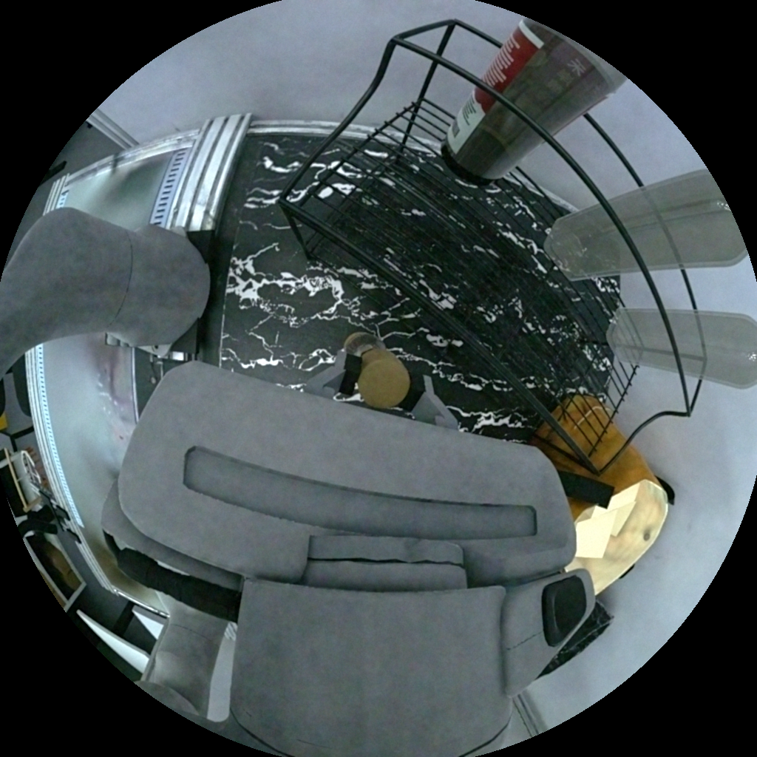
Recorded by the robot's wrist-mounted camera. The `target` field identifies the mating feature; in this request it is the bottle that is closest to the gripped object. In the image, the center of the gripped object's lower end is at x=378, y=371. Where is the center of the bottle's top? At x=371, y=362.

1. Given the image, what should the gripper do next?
Tilt the gripped object's back end 7° up in the image, pivoting on its leading end. Move the gripped object 1.7 mm left and 2.3 mm up in the image. Then slide it straight on.
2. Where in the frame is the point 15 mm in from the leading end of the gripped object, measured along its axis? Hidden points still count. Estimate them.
x=381, y=378
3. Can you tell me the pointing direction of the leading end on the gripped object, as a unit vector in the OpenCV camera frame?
[-0.13, -0.30, 0.95]
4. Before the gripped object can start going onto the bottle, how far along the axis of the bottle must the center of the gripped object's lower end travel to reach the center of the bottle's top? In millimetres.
Unclear from nearly end-on: probably 15 to 36 mm. A side view would settle it.
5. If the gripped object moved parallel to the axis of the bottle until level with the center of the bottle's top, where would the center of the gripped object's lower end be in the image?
x=374, y=365
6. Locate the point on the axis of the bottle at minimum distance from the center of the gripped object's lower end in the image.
x=375, y=367
